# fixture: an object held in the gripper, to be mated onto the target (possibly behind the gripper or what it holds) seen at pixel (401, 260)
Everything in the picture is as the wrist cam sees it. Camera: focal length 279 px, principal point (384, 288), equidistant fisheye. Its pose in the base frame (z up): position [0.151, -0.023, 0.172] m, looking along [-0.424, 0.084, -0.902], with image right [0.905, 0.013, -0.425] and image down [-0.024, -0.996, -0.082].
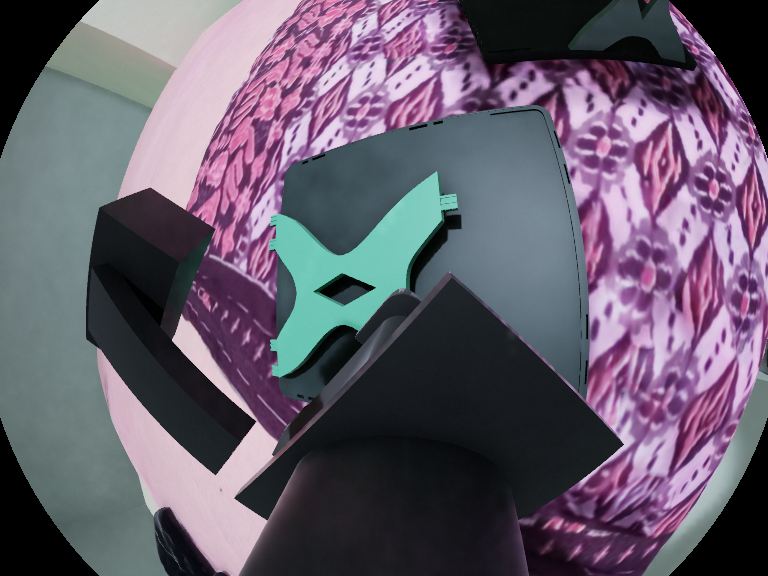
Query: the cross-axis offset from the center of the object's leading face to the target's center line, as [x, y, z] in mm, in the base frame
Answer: [30.5, 19.1, 0.0]
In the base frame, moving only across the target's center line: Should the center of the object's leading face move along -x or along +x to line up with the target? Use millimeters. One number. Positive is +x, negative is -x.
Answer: 30.5
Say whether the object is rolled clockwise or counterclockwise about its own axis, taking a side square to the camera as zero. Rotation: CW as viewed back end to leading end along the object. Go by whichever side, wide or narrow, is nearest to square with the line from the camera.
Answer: counterclockwise
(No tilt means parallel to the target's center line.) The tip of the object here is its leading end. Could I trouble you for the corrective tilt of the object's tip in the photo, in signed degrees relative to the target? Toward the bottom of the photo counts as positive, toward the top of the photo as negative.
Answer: +2.6°
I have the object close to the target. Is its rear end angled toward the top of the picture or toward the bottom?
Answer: Bottom
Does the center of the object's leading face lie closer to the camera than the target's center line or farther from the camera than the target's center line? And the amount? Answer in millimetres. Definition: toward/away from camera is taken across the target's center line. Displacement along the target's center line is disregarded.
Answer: 24.1 mm farther
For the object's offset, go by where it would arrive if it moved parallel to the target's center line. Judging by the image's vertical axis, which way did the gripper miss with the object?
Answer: Down
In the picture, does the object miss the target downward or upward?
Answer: It misses downward in the picture.
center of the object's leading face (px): (348, 290)
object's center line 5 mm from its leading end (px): (344, 289)
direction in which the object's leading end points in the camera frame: [0.45, 0.04, 0.89]
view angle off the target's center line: 23.9 degrees
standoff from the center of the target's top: 12.8 mm
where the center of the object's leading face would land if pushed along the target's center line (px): (359, 291)
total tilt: 2.7 degrees
